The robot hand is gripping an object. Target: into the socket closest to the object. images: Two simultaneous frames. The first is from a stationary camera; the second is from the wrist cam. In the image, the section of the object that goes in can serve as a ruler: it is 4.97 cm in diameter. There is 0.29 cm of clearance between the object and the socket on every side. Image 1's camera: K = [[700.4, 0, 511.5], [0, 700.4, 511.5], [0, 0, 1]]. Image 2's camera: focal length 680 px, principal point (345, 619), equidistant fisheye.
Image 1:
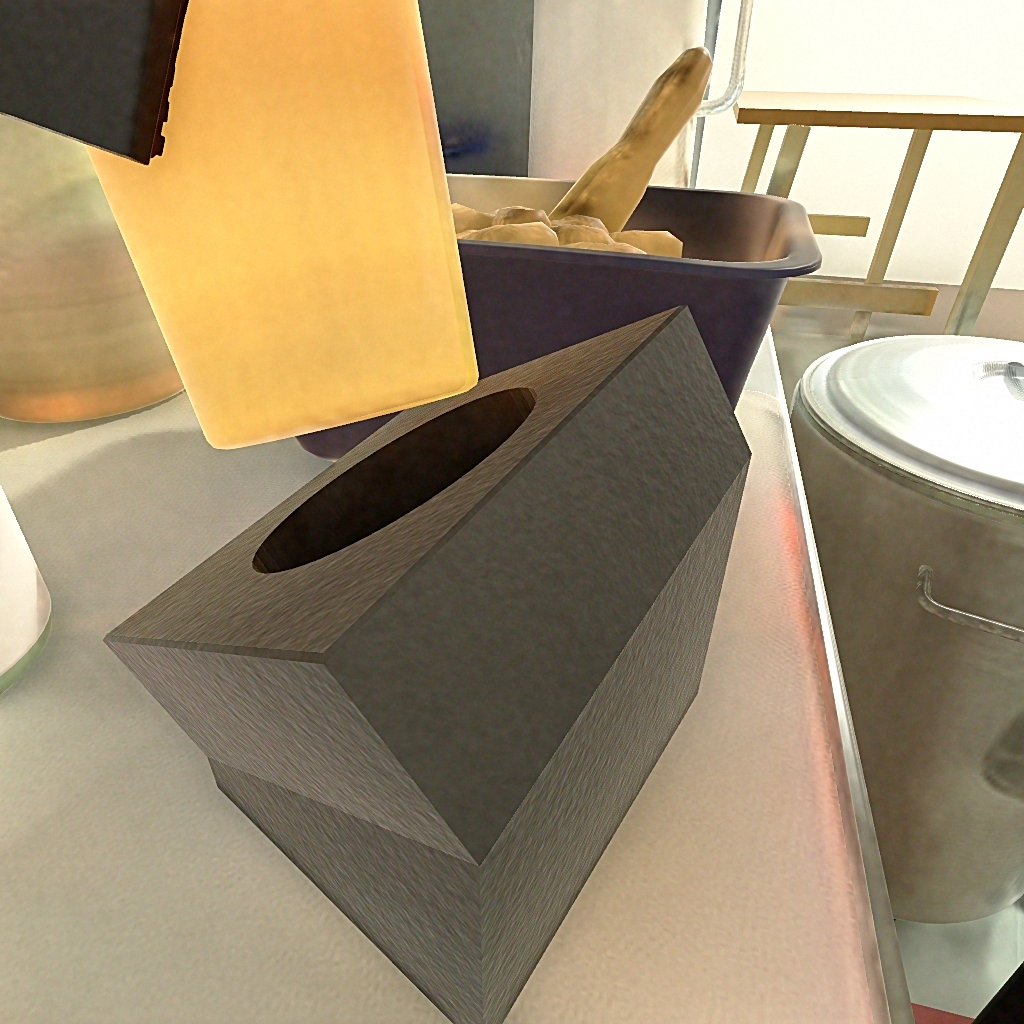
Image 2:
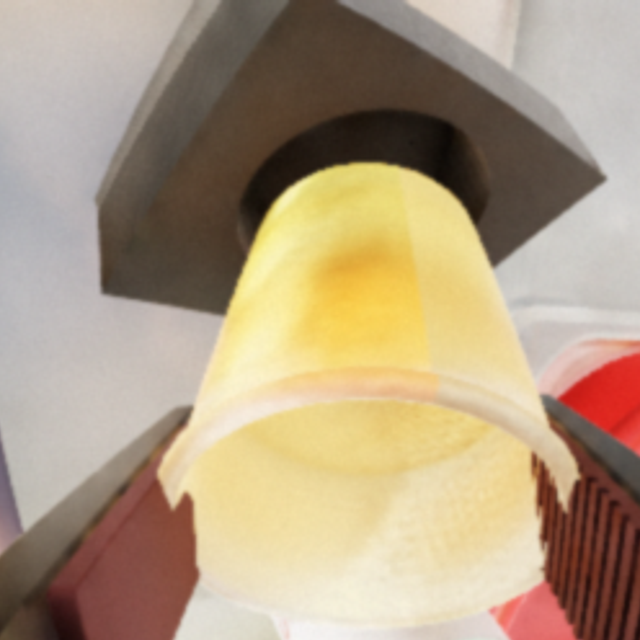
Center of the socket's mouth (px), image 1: (394, 471)
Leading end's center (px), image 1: (351, 419)
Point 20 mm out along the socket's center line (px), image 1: (328, 369)
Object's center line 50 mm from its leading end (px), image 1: (265, 113)
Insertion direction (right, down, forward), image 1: [0.48, 0.81, 0.33]
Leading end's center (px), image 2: (367, 254)
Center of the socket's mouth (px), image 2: (367, 211)
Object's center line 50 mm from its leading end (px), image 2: (368, 427)
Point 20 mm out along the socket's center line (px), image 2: (391, 276)
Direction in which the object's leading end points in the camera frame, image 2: [0.02, -0.90, 0.44]
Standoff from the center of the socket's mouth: 11.0 mm
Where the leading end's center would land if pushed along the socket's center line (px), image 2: (355, 220)
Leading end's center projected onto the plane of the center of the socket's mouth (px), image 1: (385, 472)
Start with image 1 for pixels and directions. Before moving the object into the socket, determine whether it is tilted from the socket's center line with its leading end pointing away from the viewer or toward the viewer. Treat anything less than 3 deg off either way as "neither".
Toward
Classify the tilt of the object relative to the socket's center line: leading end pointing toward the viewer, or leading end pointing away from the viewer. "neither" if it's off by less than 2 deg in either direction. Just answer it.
Toward
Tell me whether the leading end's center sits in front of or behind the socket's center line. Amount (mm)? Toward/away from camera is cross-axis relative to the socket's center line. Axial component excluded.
Behind, 3.3 mm
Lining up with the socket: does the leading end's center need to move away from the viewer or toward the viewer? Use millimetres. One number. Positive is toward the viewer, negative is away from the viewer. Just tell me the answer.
3.3
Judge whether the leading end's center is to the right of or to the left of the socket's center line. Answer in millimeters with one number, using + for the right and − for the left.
-1.3
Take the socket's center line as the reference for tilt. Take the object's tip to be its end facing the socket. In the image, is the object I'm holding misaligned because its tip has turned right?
No
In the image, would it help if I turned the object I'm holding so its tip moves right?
Yes
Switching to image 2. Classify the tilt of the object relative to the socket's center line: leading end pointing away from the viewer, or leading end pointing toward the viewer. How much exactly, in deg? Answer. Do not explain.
Away, 17 deg
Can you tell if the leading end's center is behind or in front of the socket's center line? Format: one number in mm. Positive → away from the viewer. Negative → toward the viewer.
1.6
